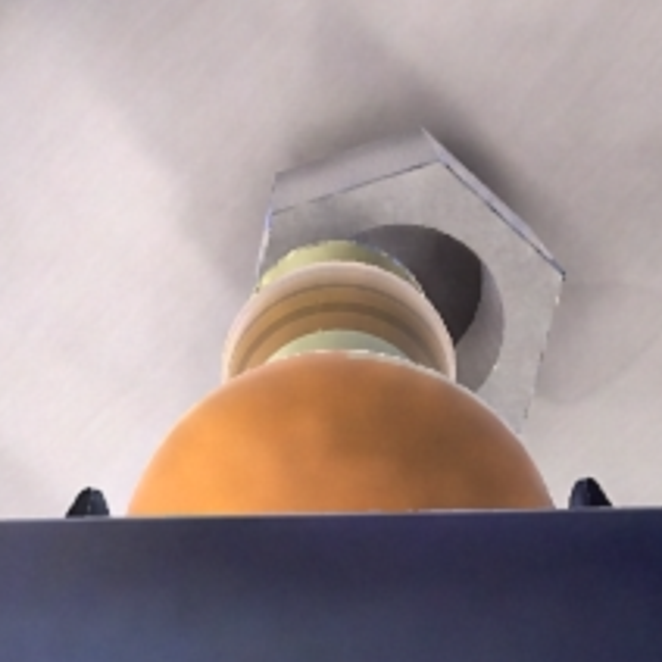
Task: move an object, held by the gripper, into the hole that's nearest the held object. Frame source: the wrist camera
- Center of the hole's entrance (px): (399, 327)
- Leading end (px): (337, 332)
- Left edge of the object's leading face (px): (245, 346)
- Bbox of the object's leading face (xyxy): [244, 240, 431, 419]
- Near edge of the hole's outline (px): (384, 225)
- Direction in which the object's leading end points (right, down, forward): [0.00, -0.33, 0.94]
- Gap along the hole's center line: 7.5 mm
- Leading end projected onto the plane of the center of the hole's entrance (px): (336, 319)
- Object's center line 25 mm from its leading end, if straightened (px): (341, 381)
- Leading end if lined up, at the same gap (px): (403, 340)

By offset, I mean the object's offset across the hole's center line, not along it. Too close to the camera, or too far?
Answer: Too close.

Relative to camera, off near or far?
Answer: Near

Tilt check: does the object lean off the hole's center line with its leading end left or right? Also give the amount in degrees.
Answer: 1° right

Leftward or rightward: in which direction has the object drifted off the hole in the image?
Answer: Leftward

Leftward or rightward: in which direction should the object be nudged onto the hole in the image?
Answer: Rightward
